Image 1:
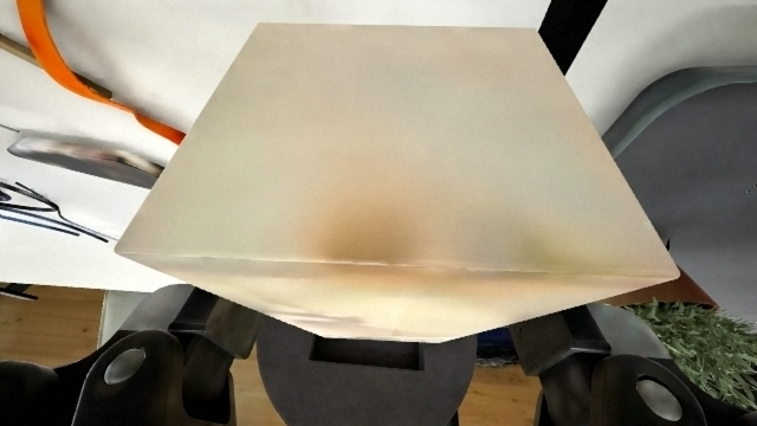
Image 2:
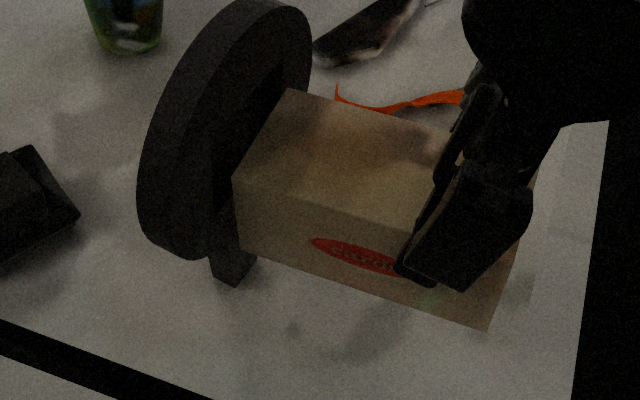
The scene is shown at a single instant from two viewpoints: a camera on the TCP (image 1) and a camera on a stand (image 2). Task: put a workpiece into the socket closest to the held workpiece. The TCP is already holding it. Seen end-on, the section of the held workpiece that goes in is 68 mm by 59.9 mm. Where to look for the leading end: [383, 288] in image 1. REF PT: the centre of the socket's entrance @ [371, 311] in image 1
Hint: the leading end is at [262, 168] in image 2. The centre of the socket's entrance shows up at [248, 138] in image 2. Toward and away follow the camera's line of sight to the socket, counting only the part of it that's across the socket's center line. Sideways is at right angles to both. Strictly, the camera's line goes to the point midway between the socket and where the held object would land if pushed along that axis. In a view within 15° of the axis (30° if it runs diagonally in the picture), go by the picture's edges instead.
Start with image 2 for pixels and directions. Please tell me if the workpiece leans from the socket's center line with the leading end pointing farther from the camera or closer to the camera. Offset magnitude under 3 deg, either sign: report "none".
none
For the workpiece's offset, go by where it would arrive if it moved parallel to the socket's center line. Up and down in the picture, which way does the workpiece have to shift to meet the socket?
Up
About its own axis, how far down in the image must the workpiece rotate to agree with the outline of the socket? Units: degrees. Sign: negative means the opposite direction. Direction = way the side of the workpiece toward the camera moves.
-2
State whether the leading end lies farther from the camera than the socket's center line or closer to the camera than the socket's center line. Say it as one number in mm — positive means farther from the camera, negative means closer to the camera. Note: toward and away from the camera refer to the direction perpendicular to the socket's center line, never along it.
6
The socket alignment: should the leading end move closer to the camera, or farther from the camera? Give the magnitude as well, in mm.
6 mm closer
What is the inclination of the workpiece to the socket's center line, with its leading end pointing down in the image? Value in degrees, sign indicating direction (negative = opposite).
7
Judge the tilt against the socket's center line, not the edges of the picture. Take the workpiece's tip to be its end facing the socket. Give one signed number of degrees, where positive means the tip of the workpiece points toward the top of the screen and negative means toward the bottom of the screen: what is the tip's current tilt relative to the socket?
-7
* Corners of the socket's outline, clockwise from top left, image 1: [328, 262], [422, 273], [424, 371], [308, 360]
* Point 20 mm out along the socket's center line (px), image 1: [375, 304]
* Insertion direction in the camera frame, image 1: [-0.12, 0.55, 0.82]
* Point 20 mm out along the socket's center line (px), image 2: [281, 153]
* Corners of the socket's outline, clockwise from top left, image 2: [283, 57], [279, 138], [213, 217], [210, 137]
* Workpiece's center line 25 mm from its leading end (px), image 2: [306, 182]
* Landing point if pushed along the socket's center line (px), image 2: [243, 159]
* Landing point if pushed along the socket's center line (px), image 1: [380, 293]
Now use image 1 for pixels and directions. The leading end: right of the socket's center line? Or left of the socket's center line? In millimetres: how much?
1 mm right
